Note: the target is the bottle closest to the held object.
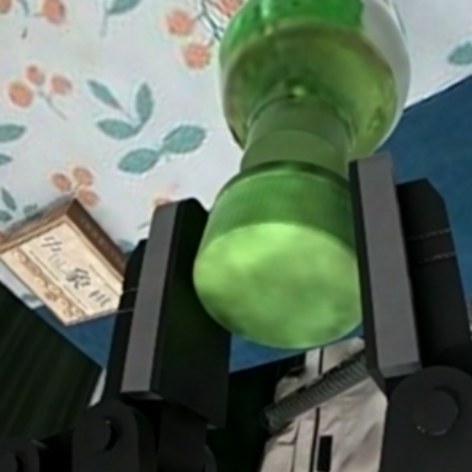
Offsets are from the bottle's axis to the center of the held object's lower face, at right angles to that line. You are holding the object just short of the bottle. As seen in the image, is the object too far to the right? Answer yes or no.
Yes
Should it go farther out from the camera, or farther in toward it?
Farther out from the camera, 7.7 mm.
